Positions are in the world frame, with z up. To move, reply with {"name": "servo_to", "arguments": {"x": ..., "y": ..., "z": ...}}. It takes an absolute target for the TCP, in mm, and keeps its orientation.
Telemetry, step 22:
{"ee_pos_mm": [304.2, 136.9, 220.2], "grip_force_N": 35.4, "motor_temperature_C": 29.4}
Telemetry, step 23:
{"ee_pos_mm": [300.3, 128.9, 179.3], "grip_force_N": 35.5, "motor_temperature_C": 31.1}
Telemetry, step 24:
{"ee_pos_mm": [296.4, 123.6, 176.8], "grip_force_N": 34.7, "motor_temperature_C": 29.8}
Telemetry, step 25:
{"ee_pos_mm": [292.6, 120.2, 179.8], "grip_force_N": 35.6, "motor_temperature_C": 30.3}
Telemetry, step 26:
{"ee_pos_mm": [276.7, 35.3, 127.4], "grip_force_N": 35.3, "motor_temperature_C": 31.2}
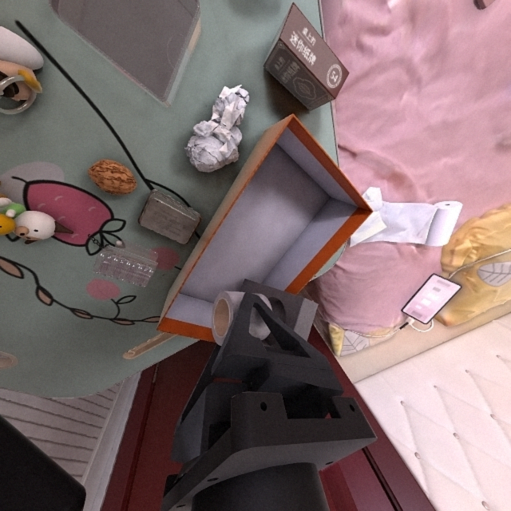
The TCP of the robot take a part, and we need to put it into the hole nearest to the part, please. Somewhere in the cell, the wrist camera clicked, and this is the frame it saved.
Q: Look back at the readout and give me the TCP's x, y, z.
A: [276.7, 35.3, 127.4]

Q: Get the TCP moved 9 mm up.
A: {"name": "servo_to", "arguments": {"x": 276.7, "y": 35.3, "z": 136.4}}

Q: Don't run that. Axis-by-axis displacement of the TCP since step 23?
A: [-23.6, -93.6, -51.9]
